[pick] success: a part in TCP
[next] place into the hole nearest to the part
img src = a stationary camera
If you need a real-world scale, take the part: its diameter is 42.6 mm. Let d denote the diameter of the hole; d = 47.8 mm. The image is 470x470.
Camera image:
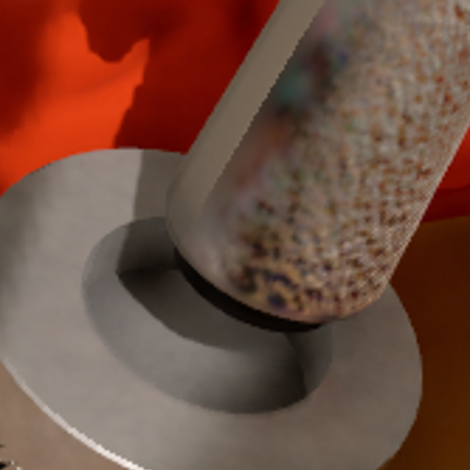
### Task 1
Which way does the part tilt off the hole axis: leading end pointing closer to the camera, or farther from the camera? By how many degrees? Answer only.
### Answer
7° closer

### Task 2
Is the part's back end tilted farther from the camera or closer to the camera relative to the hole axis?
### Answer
Farther

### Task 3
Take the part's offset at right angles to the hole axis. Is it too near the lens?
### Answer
No

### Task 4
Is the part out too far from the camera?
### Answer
Yes

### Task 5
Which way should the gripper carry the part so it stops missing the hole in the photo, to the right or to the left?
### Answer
It should carry it to the left.

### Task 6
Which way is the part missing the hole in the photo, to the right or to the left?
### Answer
It's missing it to the right.

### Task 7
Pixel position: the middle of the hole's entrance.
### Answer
(211, 311)

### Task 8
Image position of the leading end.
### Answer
(256, 276)

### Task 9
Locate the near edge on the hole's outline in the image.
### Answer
(168, 395)

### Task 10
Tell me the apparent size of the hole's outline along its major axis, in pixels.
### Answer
265

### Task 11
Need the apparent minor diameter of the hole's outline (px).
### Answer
177

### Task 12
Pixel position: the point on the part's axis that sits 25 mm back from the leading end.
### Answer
(312, 174)

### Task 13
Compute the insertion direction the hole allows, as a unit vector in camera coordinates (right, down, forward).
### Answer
[-0.46, 0.60, 0.65]

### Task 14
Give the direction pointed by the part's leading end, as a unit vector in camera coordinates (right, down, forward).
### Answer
[-0.50, 0.67, 0.55]

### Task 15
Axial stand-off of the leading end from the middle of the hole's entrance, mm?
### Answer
6 mm

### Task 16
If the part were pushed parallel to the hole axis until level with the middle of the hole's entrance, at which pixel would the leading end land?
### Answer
(245, 297)

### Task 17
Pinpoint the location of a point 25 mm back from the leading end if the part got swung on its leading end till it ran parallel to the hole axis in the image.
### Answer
(304, 181)

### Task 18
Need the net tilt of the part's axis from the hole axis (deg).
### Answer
8
